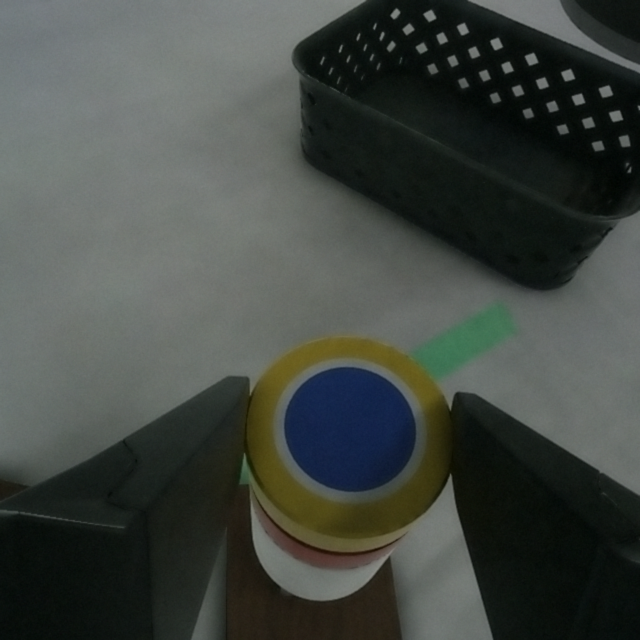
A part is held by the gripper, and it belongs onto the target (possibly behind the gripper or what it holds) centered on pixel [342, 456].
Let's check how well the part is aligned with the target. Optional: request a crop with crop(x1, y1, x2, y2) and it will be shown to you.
crop(140, 250, 530, 640)
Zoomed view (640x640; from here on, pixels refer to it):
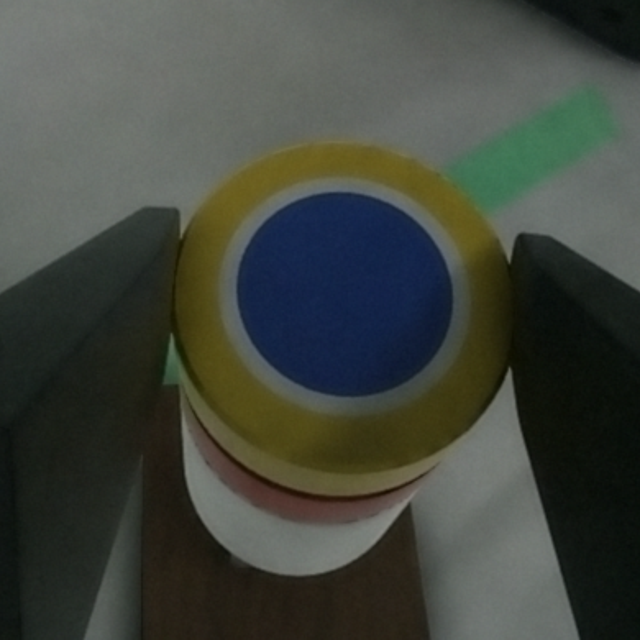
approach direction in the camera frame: [-0.08, 0.57, 0.82]
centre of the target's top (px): (332, 338)
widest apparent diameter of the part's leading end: 322 px
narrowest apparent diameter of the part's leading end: 305 px
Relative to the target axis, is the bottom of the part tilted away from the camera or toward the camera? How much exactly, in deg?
away, 2°
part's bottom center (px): (334, 327)
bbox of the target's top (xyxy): [177, 204, 483, 500]
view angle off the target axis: 22°
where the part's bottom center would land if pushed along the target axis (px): (330, 341)
